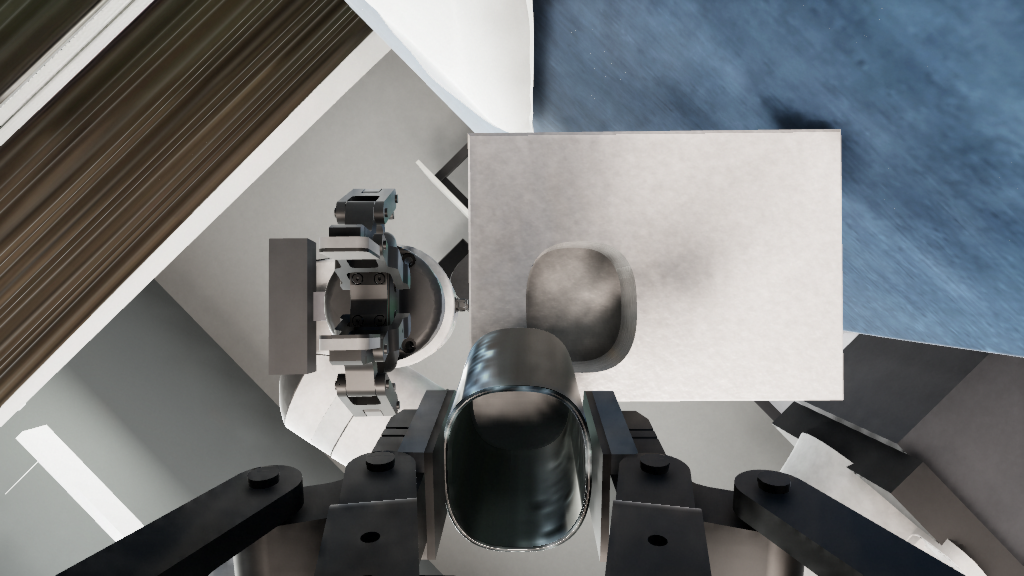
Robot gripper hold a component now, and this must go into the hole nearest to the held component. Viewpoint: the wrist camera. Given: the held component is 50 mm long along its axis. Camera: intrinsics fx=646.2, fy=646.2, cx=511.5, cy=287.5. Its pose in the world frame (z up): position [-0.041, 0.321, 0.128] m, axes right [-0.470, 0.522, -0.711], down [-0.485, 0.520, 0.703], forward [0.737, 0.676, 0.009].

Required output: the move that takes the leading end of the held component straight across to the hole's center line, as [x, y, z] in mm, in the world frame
[2.6, -2.8, -29.5]
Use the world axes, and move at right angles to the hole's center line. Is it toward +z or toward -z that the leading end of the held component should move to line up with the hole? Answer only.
-z
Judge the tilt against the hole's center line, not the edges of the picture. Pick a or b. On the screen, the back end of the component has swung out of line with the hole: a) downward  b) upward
a
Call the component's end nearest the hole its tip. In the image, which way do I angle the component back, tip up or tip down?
Tip down
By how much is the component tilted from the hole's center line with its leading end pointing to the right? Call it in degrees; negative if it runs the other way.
0.4
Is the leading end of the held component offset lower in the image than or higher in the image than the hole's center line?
lower
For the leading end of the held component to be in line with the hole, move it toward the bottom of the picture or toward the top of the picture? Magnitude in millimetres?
up, 23.5 mm
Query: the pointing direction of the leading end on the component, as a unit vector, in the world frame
[0.81, 0.57, -0.14]
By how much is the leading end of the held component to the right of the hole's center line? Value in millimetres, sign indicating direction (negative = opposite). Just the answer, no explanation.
-18.3
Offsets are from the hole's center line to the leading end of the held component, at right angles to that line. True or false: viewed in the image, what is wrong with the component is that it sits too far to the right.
False
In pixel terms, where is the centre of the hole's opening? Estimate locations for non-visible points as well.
(581, 307)
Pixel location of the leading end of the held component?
(519, 389)
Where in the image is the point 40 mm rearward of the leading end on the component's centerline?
(517, 451)
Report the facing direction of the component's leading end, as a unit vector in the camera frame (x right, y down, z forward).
[0.02, -0.19, 0.98]
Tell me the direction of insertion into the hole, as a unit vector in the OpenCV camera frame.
[0.02, 0.00, 1.00]
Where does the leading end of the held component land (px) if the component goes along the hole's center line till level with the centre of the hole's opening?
(519, 386)
